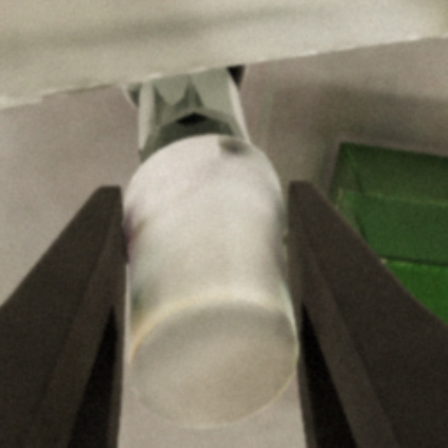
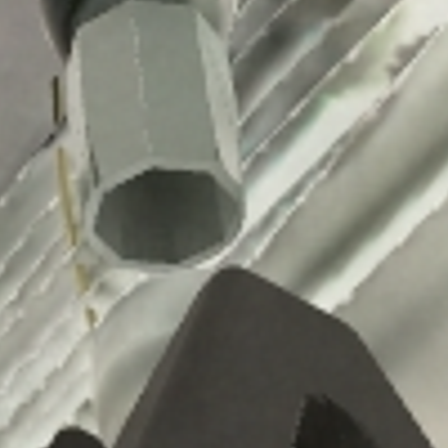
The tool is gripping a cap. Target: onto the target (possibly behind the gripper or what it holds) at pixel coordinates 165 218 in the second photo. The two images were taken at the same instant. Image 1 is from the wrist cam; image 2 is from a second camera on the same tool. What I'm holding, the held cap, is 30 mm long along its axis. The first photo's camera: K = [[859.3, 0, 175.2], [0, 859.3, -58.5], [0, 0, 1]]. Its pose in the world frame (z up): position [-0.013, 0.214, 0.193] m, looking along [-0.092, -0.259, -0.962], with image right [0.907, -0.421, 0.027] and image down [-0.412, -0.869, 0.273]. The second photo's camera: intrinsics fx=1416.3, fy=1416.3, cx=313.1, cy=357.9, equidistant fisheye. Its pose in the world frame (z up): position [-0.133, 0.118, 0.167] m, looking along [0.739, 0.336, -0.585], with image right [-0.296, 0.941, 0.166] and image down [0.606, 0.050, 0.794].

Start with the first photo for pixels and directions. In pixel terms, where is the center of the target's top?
(195,155)
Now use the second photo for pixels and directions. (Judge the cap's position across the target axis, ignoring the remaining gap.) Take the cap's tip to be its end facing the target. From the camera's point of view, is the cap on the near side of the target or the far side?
The far side.
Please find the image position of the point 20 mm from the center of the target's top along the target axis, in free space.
(187,383)
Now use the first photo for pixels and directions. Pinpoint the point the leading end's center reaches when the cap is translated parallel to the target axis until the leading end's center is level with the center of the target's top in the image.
(195,144)
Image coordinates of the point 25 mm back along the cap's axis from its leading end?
(211,335)
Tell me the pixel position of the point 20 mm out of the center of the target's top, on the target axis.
(203,232)
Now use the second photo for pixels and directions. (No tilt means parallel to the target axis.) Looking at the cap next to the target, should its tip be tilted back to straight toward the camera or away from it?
Its tip should be tilted back toward the camera.
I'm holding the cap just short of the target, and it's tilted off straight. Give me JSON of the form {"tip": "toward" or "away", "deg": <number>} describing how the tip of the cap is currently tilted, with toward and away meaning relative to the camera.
{"tip": "away", "deg": 2}
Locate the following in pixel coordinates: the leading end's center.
(199,346)
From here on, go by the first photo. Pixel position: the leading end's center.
(201,198)
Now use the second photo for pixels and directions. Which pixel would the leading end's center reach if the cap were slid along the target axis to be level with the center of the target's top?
(181,225)
